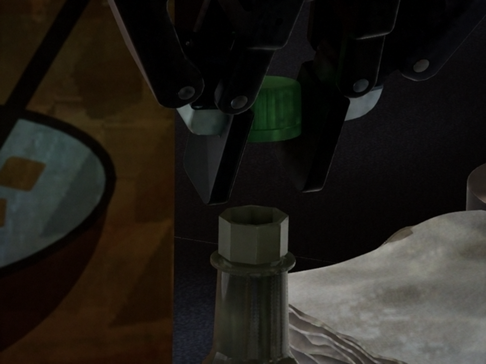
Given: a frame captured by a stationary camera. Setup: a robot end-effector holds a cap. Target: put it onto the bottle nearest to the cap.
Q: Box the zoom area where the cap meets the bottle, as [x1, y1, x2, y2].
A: [160, 70, 390, 300]
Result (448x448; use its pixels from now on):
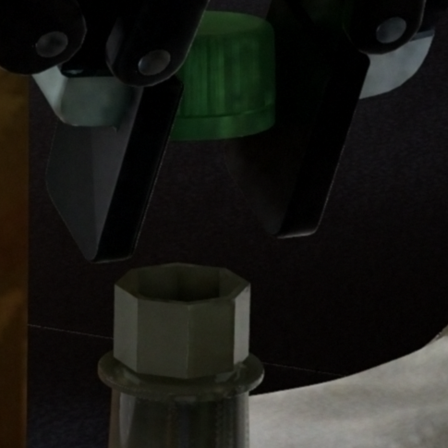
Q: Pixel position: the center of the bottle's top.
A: (182, 283)
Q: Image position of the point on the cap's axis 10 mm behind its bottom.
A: (189, 59)
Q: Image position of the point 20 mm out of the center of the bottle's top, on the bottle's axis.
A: (185, 160)
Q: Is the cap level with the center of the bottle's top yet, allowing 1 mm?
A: no
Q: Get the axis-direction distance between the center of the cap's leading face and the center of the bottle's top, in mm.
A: 25.8 mm
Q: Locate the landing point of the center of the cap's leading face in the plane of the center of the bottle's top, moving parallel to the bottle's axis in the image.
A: (187, 282)
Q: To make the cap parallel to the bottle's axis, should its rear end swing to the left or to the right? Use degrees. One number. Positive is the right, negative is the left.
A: +2
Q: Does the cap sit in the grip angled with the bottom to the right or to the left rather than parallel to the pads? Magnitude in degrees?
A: 0°
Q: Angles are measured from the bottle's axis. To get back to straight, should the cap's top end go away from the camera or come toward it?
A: Toward
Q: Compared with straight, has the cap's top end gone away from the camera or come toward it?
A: Away
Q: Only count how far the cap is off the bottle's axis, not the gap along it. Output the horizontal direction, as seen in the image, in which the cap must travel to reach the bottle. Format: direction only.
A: left
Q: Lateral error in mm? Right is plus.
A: 0.7 mm
